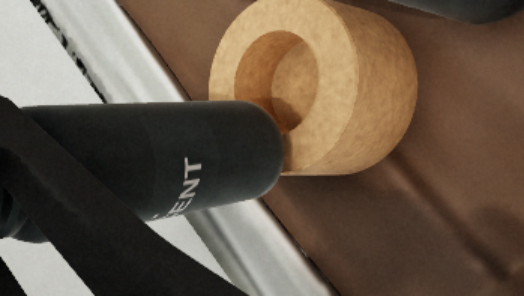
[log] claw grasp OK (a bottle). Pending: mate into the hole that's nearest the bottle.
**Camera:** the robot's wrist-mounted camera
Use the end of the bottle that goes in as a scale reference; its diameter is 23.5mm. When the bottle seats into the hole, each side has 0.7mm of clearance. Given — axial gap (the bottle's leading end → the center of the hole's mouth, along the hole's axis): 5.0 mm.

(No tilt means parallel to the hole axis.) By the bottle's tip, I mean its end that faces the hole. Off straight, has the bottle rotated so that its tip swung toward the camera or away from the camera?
Away from the camera
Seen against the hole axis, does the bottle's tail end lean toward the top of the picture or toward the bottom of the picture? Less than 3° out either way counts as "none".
Down
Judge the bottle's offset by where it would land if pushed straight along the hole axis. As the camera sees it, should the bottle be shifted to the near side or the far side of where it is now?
the near side
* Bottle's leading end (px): (244, 149)
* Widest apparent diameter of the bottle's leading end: 98 px
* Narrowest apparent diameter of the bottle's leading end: 81 px
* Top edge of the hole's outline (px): (278, 30)
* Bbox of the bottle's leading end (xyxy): [205, 100, 288, 198]
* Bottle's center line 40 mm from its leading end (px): (121, 164)
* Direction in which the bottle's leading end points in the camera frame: [0.73, -0.05, 0.68]
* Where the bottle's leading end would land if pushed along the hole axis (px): (258, 150)
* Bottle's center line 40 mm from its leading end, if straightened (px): (108, 145)
